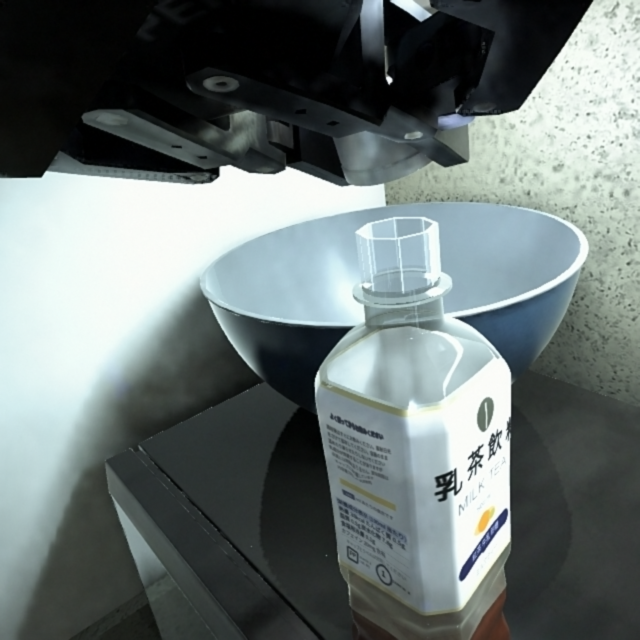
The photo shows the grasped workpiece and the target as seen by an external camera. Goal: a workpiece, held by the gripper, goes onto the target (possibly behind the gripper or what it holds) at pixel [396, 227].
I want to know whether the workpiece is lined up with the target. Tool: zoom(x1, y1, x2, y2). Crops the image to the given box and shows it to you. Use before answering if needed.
zoom(300, 100, 460, 260)
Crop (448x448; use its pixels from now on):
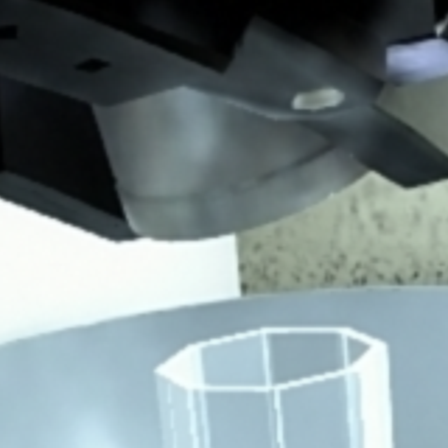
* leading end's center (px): (263, 172)
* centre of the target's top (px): (270, 356)
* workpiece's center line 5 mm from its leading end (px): (250, 129)
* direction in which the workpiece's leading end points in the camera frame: [0.36, 0.77, 0.53]
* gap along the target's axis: 20.4 mm
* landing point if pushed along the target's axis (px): (277, 351)
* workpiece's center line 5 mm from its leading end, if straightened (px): (259, 125)
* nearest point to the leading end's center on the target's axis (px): (255, 175)
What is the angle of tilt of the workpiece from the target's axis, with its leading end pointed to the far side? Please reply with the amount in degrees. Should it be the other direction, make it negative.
12
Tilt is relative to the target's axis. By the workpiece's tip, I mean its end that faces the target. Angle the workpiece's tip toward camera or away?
toward
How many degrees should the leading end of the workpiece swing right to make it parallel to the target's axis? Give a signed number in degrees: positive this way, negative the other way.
-12
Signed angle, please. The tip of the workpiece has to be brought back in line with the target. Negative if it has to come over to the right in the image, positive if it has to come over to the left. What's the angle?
12°
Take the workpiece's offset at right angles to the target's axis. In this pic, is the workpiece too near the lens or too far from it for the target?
Too far
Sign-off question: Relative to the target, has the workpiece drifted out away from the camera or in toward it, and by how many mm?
Out away from the camera, 1.9 mm
